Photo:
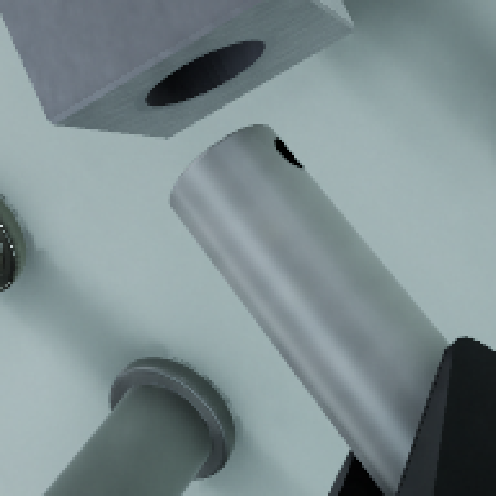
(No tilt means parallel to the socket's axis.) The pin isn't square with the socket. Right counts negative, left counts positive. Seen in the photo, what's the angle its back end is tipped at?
-12°
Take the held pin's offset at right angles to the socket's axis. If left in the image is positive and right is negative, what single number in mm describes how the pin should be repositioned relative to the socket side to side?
-3 mm
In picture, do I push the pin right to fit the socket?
Yes
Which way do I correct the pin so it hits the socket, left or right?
right
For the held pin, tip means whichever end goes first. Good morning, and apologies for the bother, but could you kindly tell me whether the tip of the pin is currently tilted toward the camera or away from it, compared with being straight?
Away
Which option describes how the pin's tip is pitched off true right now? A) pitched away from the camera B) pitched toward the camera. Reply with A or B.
A
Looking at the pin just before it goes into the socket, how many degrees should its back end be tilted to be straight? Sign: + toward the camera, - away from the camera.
-10°
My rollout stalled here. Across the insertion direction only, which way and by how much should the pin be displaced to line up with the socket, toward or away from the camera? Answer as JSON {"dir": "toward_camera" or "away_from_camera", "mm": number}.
{"dir": "toward_camera", "mm": 2}
